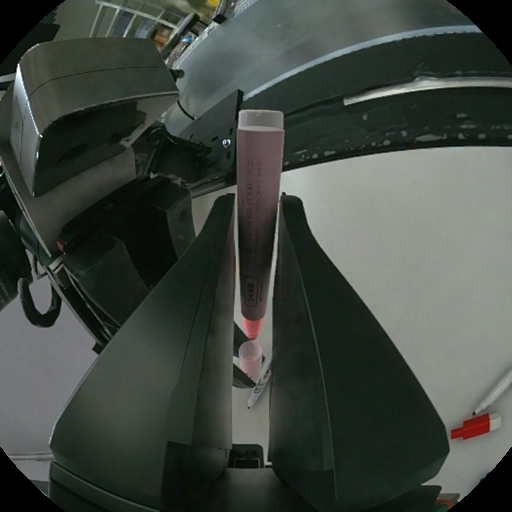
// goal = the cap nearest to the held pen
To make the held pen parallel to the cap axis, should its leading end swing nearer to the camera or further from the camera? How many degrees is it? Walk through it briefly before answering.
If it were straight, the held pen would be seen about 27° from end-on
It's seen about 29° from end-on
Its tail end leans 29 - 27 = 2° further from the camera, so its leading end points nearer to the camera
Answer: 2 deg further
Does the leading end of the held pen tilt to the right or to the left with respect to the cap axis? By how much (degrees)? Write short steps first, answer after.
Leading end at [252, 339]
50 mm back along its center line: [254, 273]
If it were straight, that would be at [253, 275]
The difference has a component of 1.1 px to the right
At about 2.74 px/mm, that's 1.1 / 2.74 = 0.4 mm
Its tail end leans asin(0.4 / 50) = 0° that way
Answer: 0 deg
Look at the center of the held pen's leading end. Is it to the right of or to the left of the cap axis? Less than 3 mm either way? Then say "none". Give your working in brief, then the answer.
Leading end at [252, 339], cap at [250, 351]
Gap along the axis ≈ 3.2 mm
Pushed straight in, it lands at [252, 342]
Its miss has a component of 1.2 px to the right
Scale that way ≈ 1.85 px/mm
Offset = 1.2 / 1.85 = 0.6 mm
Answer: none
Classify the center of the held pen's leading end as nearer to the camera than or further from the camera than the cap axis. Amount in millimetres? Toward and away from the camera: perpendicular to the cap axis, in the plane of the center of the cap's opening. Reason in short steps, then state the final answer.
Leading end at [252, 339], cap at [250, 351]
Gap along the axis ≈ 3.2 mm
Pushed straight in, it lands at [252, 342]
Its miss has a component of 9.1 px further from the camera
Scale that way ≈ 1.62 px/mm
Offset = 9.1 / 1.62 = 5.6 mm
Answer: 5.6 mm further
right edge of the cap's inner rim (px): [260, 351]
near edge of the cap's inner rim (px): [250, 360]
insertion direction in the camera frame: [-0.02, 0.76, 0.65]
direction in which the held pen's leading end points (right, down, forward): [-0.03, 0.77, 0.64]
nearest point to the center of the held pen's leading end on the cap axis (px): [250, 348]
